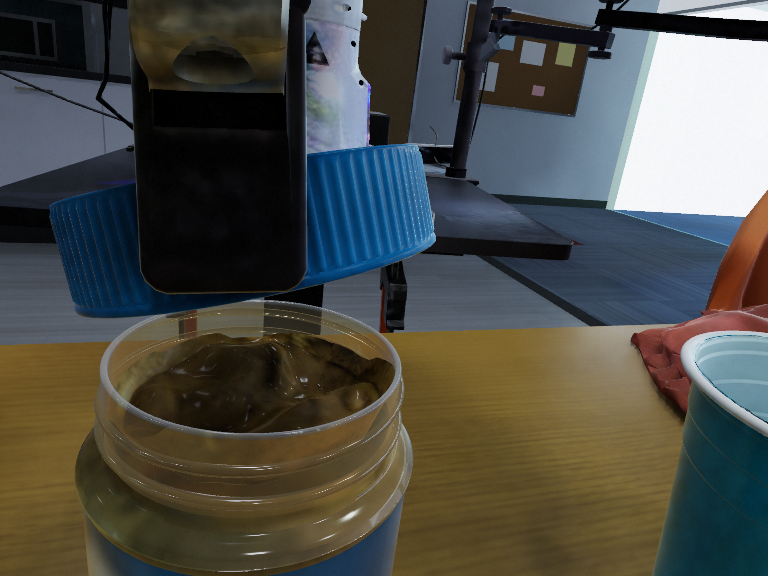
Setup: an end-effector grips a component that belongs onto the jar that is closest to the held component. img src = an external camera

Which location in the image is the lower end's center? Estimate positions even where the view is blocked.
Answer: (267, 267)

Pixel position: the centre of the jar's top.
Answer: (260, 350)

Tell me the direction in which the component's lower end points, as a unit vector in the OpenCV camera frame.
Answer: [0.17, 0.97, 0.19]

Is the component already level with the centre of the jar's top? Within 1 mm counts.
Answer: no

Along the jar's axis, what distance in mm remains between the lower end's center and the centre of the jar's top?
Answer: 19.4 mm

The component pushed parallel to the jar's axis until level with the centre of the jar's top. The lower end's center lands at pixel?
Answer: (263, 349)

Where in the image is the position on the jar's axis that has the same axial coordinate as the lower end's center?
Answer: (264, 268)

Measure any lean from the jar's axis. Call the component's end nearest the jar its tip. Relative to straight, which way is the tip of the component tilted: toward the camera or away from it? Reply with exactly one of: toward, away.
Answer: toward

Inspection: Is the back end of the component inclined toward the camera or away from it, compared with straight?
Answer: The back end is inclined 11° away from the camera.
